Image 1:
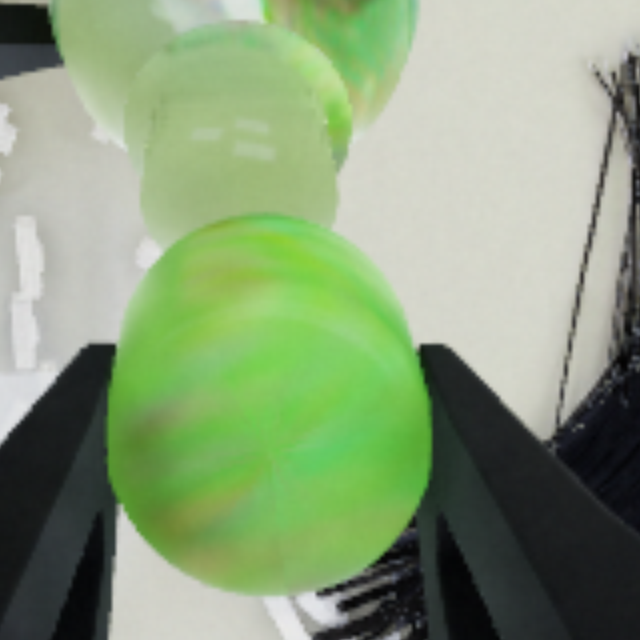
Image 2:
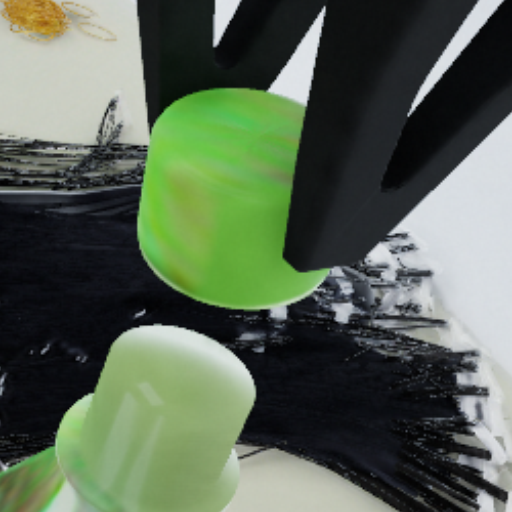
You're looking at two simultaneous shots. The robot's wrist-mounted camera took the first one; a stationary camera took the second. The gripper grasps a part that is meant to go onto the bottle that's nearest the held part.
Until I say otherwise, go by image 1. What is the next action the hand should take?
Tilt the part's back end 15° away from the camera, pivoting on its leading end. Shift the part 2.4 mm left and 2.9 mm towards the camera. Then push it straight on.
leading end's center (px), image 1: (264, 349)
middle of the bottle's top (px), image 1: (239, 201)
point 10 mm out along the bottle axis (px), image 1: (239, 251)
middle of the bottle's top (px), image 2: (183, 372)
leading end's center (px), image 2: (236, 242)
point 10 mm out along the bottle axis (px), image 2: (204, 322)
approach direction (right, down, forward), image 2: [-0.36, 0.84, 0.40]
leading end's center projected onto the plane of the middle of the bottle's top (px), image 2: (188, 358)
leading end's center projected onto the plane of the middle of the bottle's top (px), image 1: (259, 220)
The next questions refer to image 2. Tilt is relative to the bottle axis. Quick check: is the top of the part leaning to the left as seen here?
Yes.
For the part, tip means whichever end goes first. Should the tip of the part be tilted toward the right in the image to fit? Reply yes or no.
no
